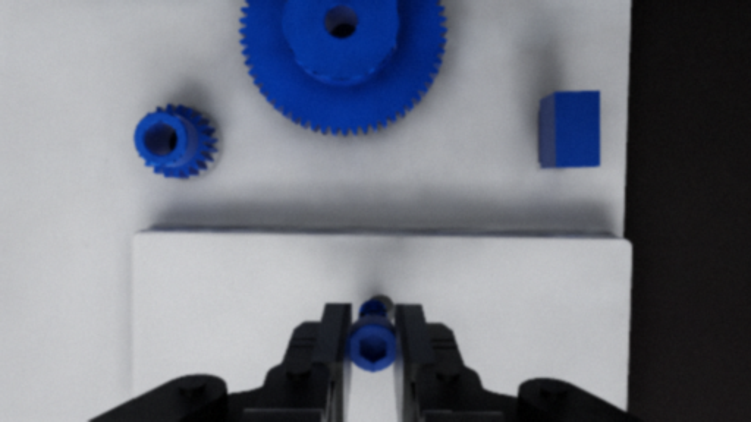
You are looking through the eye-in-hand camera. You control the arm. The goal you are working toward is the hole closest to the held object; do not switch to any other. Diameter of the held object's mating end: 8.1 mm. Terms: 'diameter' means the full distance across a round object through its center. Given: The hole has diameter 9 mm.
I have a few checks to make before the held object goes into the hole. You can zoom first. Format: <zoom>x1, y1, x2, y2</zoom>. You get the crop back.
<zoom>270, 250, 420, 400</zoom>
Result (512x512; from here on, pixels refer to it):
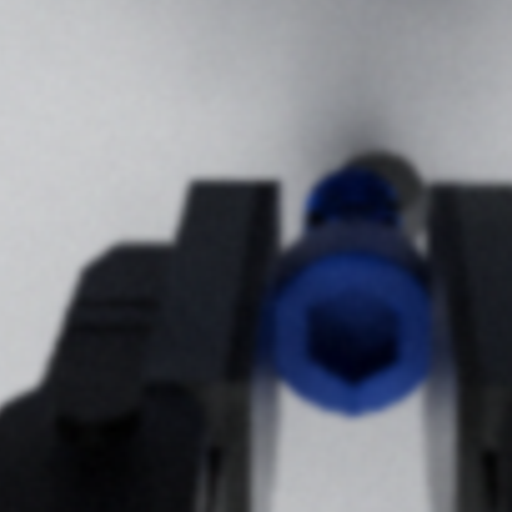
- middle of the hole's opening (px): (378, 203)
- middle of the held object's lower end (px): (351, 211)
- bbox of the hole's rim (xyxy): [327, 152, 429, 254]
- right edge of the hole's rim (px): (430, 203)
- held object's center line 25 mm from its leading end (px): (353, 319)
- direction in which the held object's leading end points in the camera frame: [-0.01, -0.16, 0.99]
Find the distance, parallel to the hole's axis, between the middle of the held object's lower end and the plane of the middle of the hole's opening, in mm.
Unclear when looking along the axis: roughly 0 to 6 mm. A look from the side would settle it.
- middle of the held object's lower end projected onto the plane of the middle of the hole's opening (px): (351, 204)
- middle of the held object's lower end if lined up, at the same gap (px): (379, 210)
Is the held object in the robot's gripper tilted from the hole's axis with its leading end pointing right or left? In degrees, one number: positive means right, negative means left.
-1
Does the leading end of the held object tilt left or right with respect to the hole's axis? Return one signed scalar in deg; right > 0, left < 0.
-1
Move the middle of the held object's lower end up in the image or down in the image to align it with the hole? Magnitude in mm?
0.0 mm
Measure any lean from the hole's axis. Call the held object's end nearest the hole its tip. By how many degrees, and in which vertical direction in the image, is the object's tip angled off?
7° up
